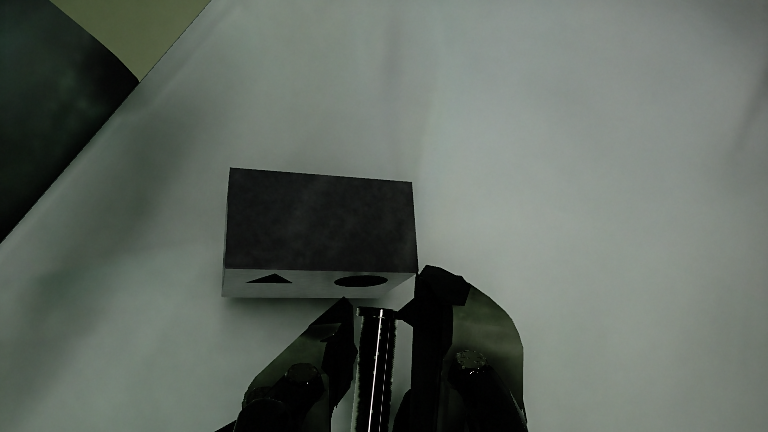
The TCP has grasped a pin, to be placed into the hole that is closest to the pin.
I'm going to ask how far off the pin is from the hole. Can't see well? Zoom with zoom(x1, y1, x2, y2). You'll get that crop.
zoom(260, 212, 480, 432)
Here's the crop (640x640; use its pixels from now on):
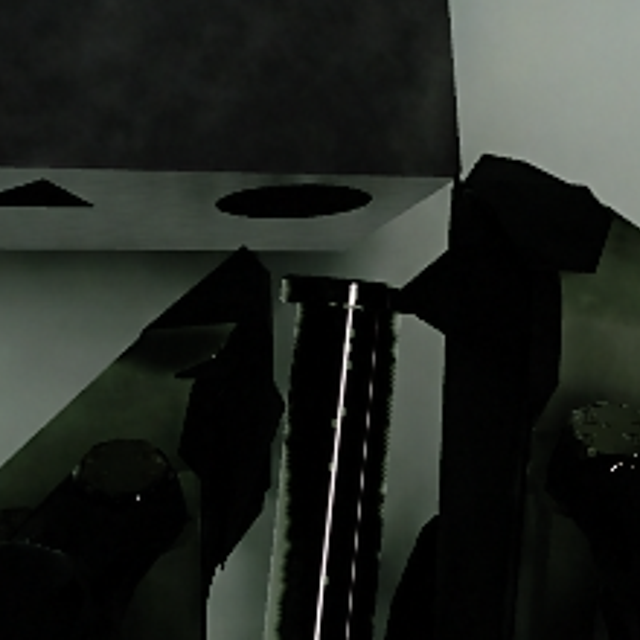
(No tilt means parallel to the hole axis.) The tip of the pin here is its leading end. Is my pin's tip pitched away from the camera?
No.
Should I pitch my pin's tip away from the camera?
Yes.
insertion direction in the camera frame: [-0.05, -0.94, 0.33]
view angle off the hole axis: 77.8°
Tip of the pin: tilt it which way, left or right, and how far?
8.2° to the left
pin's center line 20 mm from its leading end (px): [334, 462]
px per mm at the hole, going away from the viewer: 1.8
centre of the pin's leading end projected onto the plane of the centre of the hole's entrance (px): [347, 196]
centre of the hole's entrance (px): [293, 202]
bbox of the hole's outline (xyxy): [215, 184, 371, 218]
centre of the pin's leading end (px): [352, 281]
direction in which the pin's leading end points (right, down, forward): [0.09, -0.97, 0.20]
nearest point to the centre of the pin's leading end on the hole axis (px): [297, 286]
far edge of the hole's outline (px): [295, 217]
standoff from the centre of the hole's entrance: 9.9 mm
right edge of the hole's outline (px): [371, 198]
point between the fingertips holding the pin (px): [349, 328]
